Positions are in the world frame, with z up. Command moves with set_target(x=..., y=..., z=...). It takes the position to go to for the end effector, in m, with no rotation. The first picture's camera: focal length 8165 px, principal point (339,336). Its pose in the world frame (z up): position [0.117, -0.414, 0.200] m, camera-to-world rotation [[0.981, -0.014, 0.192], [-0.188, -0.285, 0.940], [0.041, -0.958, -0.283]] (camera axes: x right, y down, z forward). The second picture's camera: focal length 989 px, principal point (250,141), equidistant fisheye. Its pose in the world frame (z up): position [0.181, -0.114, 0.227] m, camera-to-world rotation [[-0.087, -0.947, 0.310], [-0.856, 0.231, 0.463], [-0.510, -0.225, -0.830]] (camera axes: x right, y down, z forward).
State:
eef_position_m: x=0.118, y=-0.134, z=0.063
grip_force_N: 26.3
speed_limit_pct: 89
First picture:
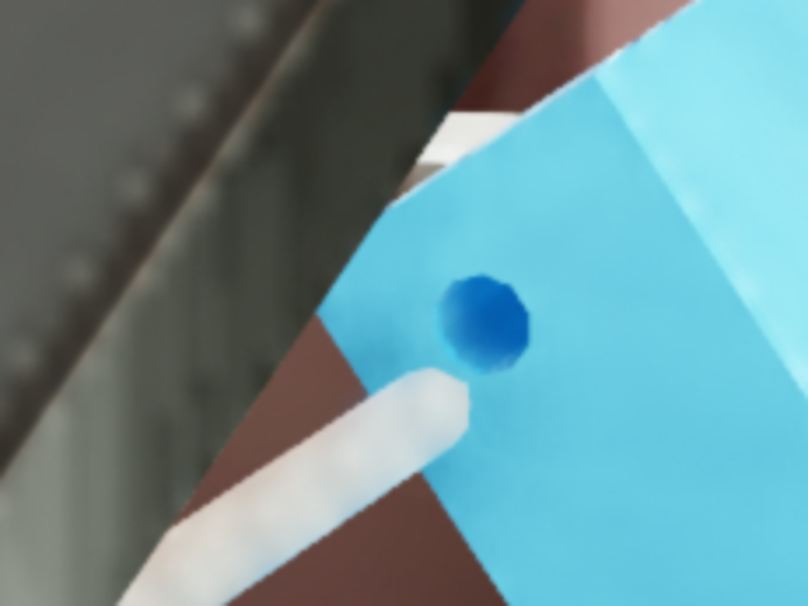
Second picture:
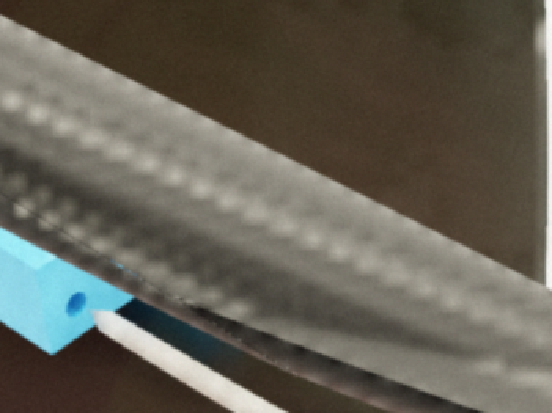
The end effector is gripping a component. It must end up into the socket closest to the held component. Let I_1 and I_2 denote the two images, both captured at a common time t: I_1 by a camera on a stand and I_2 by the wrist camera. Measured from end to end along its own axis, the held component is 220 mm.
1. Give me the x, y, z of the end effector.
x=0.118, y=-0.134, z=0.063

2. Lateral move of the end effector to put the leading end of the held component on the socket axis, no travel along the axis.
set_target(x=0.119, y=-0.134, z=0.067)
